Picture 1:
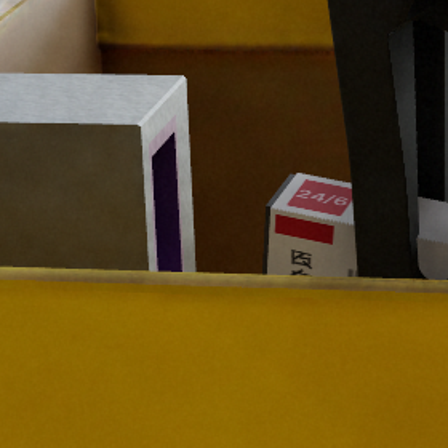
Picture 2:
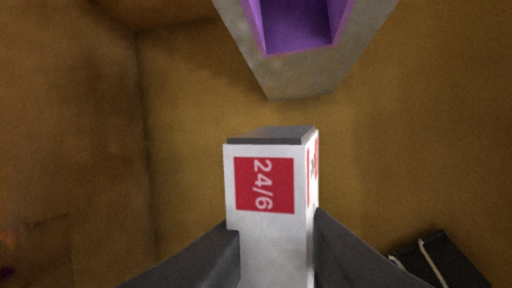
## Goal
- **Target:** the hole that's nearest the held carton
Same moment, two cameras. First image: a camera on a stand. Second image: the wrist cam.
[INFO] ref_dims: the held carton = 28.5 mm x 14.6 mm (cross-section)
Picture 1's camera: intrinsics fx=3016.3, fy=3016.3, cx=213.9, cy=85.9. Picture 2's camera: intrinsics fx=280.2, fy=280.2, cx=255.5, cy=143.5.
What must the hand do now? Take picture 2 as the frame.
Tilt the held carton's tail end 6 degrees right and 8 degrees towards the camera, pivoting on its leading end. Twist it 9 degrees clockwise, as seen from its tail end. Shift the held carton 6.9 mm right and 3.5 mm towards the camera. Then push it straight in.
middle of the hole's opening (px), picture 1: [167, 227]
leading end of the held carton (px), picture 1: [274, 261]
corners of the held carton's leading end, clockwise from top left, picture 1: [291, 170], [283, 313], [256, 352], [264, 206]
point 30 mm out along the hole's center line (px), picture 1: [334, 231]
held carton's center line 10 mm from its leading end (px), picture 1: [329, 272]
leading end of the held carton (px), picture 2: [279, 130]
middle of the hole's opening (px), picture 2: [299, 24]
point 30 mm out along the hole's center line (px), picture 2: [318, 171]
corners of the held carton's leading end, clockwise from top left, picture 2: [221, 138], [263, 125], [318, 125], [306, 138]
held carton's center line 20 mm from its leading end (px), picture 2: [281, 218]
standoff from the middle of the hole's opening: 20.6 mm
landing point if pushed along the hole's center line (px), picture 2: [267, 36]
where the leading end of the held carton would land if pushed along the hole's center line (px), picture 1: [159, 258]
